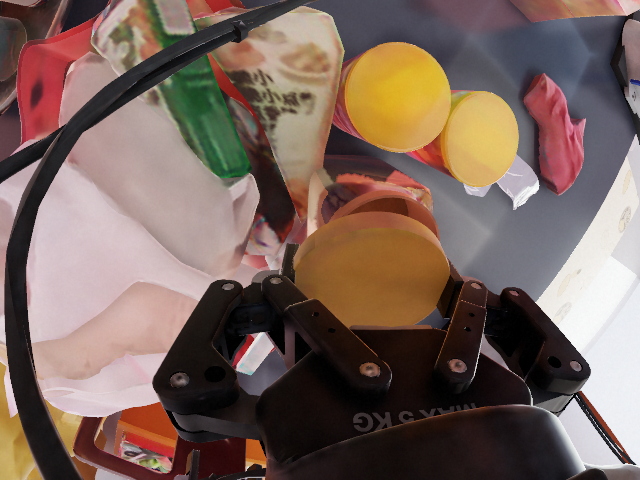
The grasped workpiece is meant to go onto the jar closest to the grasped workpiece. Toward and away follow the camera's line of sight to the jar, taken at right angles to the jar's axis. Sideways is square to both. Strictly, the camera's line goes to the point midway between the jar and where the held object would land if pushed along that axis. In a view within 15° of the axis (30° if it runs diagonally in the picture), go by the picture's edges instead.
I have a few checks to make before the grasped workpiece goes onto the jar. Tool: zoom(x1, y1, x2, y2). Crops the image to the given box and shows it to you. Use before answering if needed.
zoom(190, 20, 520, 350)
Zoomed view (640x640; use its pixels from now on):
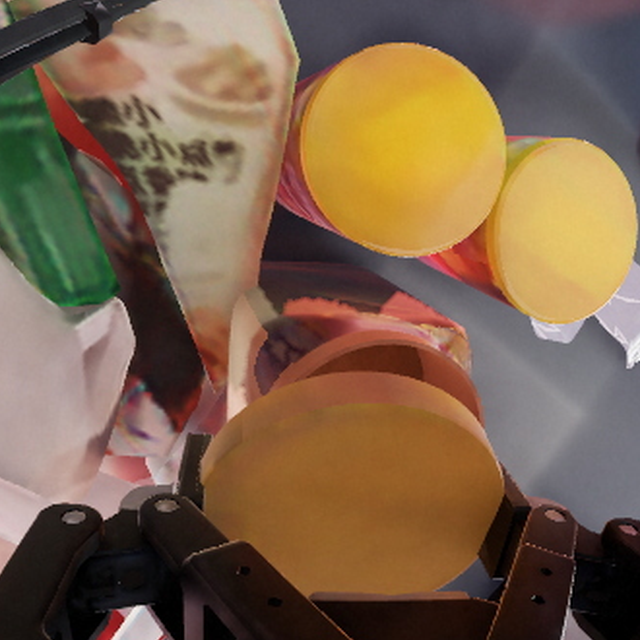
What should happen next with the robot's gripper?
Tilt the grasped workpiece's tail end 14° right and 6° closer to the camera, pivoting on its leading end. Shift the grasped workpiece 1.35 cm right and 1.02 cm farther from the camera. Then slide it straight on.
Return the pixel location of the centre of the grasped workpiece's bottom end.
(347, 499)
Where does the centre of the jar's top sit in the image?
(377, 455)
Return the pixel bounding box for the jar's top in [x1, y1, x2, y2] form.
[256, 338, 484, 551]
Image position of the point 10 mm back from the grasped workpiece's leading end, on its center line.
(351, 527)
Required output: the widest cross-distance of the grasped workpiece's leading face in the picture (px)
300 px
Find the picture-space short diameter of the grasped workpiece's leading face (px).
213 px
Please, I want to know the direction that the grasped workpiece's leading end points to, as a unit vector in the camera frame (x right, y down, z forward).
[0.01, -0.62, 0.78]
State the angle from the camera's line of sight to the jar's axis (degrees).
36°
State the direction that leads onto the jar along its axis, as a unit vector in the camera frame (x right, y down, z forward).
[-0.14, -0.44, 0.89]
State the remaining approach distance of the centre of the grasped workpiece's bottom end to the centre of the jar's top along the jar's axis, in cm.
2.42 cm
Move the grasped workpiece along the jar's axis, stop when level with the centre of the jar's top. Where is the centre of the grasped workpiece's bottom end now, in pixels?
(324, 454)
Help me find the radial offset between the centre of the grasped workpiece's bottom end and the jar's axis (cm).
1.69 cm
